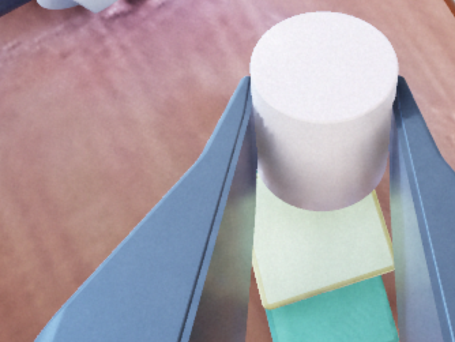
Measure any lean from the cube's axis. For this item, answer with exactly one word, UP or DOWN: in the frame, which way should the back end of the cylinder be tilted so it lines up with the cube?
DOWN

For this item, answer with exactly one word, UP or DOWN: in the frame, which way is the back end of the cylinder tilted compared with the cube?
UP

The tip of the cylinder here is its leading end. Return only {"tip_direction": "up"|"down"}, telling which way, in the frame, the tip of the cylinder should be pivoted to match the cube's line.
{"tip_direction": "up"}

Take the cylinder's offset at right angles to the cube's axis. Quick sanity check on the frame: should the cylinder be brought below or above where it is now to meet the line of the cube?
Below

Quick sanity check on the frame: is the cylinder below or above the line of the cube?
Above

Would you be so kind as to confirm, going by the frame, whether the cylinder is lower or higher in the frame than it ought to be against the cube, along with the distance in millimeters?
Higher, 13.7 mm

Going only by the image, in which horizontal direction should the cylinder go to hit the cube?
Leftward

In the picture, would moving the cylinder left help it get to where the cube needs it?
Yes

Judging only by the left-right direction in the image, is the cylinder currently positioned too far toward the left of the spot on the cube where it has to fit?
No
